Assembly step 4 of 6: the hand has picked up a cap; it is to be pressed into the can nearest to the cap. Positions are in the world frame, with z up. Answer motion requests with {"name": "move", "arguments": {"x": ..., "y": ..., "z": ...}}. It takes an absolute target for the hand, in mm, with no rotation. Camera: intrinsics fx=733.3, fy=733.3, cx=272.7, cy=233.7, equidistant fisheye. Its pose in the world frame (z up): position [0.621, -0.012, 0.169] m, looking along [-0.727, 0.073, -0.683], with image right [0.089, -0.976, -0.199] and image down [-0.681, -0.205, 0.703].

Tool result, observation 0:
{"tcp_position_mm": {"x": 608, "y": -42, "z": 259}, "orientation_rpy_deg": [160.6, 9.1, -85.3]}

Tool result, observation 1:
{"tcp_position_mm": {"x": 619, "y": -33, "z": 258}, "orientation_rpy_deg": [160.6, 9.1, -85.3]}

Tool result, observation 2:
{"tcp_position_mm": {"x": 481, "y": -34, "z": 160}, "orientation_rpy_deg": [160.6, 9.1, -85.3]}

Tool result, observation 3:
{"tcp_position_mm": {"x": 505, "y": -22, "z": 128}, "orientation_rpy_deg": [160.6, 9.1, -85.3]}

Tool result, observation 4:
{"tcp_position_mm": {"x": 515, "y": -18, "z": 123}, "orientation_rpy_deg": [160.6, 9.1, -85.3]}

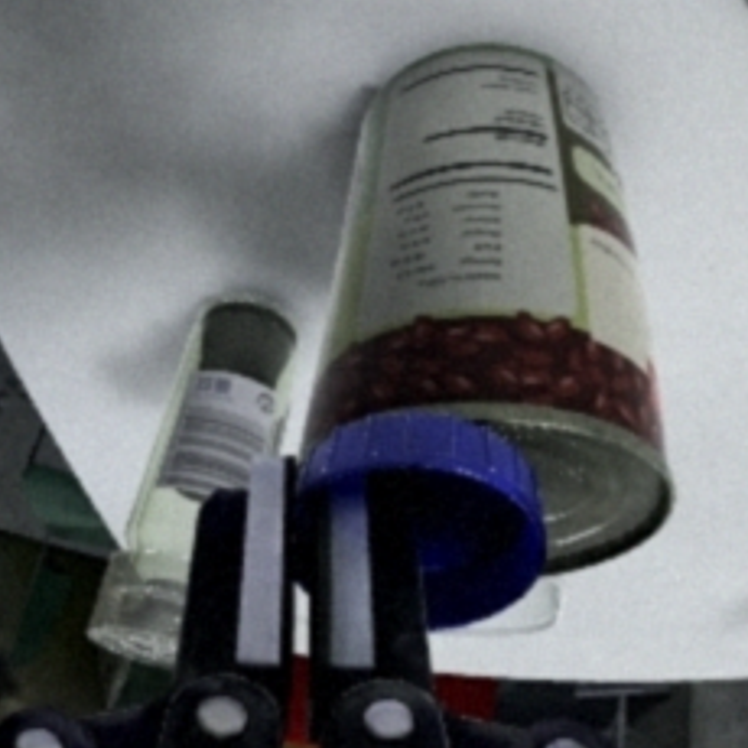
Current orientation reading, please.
[160.6, 9.1, -85.3]
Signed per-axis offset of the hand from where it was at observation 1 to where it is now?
{"x": -104, "y": 15, "z": -135}
